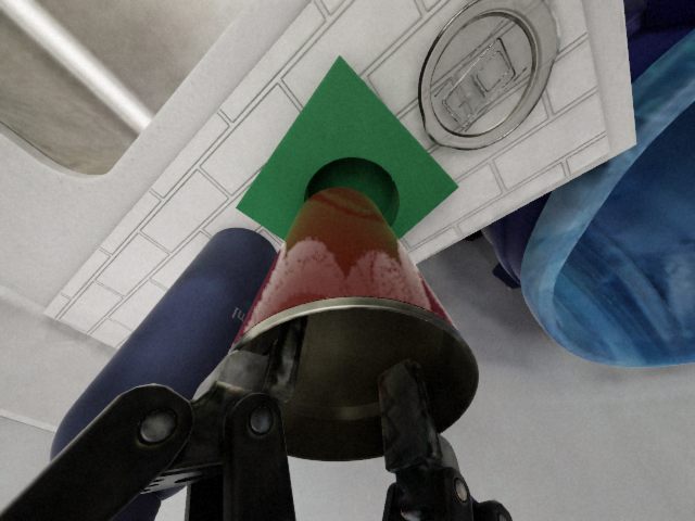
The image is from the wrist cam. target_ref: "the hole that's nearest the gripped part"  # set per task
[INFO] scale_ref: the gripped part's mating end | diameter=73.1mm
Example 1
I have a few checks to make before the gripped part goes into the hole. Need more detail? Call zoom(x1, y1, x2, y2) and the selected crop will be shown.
zoom(110, 80, 530, 500)
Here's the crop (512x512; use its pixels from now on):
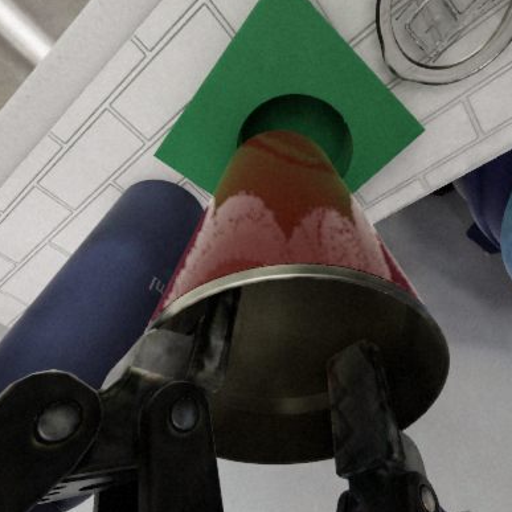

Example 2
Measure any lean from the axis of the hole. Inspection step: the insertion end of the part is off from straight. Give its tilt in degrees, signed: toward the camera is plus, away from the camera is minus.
-4°

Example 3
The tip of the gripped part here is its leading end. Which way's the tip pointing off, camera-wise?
Away from the camera.

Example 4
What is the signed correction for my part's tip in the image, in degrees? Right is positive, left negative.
3°

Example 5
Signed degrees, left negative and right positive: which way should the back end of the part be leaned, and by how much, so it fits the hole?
-3°

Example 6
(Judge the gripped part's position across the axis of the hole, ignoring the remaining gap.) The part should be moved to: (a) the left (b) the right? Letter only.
b

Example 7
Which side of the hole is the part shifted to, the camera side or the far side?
The far side, 17.3 mm.

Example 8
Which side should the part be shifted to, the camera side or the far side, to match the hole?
The camera side, 17.3 mm.
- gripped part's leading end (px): [279, 181]
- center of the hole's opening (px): [294, 154]
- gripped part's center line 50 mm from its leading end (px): [282, 221]
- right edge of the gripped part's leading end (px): [331, 180]
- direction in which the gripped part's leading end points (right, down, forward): [-0.05, -0.52, 0.85]
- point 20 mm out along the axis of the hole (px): [295, 168]
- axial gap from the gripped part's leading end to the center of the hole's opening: 4.8 mm
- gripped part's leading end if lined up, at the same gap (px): [294, 157]
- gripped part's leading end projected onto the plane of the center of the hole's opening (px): [280, 178]
